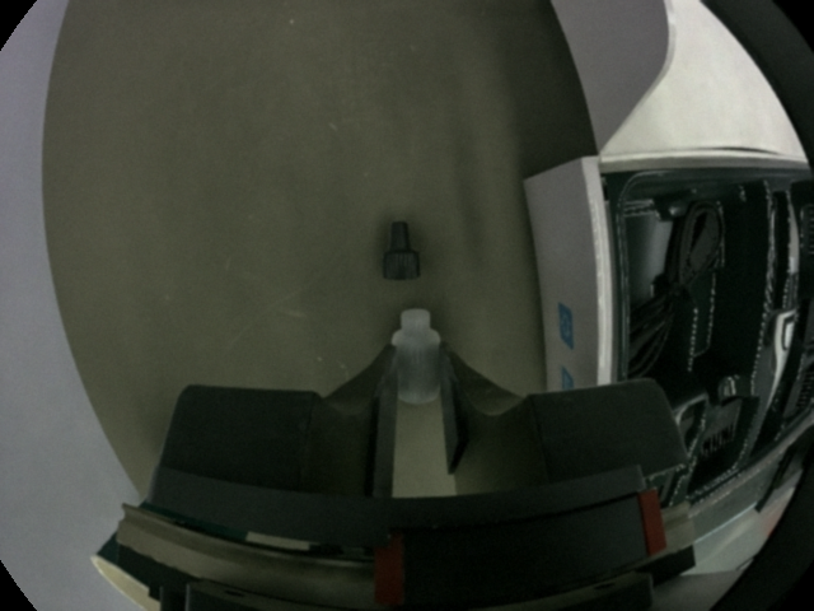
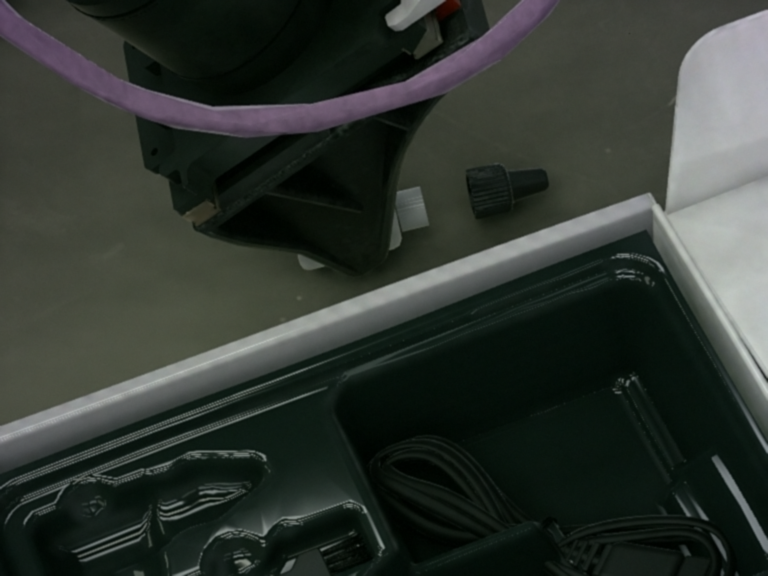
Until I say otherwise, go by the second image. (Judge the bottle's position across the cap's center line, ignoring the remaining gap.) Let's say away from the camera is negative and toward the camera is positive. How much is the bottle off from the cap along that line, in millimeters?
+7.8 mm

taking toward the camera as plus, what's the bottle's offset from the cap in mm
+7.8 mm

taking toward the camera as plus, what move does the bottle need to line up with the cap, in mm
-7.8 mm

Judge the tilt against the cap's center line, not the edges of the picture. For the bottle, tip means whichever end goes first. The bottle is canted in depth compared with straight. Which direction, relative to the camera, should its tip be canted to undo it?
Away from the camera

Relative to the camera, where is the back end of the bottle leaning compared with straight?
Away from the camera
